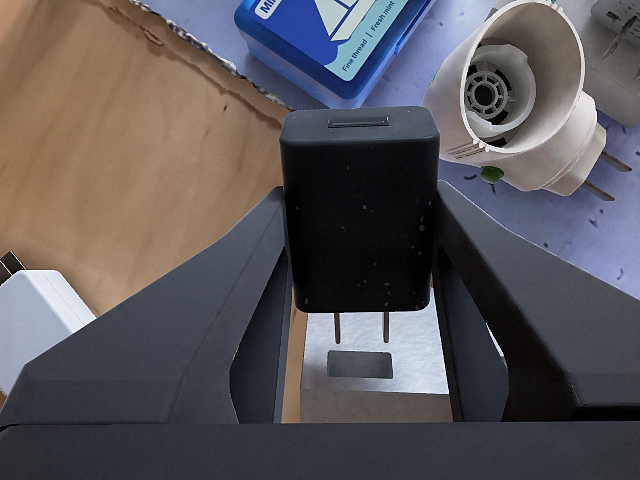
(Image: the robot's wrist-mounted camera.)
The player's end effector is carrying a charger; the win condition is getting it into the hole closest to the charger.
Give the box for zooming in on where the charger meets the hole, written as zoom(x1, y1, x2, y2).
zoom(220, 150, 480, 410)
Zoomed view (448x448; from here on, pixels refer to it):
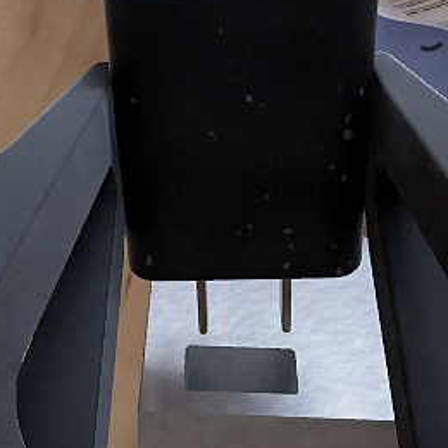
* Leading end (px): [244, 321]
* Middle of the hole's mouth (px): [240, 369]
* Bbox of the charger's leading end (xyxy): [198, 307, 291, 335]
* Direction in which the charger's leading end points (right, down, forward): [0.05, 0.85, 0.53]
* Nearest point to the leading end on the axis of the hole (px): [243, 318]
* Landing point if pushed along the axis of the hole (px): [241, 371]
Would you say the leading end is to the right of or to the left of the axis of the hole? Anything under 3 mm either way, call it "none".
none
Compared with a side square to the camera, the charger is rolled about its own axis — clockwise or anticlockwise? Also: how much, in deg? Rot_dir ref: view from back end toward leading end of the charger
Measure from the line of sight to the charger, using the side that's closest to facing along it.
1 degree anticlockwise
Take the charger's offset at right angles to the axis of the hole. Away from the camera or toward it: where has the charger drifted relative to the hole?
Toward it
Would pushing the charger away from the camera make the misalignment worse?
No
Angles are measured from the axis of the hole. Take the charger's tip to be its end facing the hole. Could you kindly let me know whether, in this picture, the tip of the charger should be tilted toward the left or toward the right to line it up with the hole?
The tip should be tilted toward the left.
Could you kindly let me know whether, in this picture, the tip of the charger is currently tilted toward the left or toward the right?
The tip is tilted toward the right.
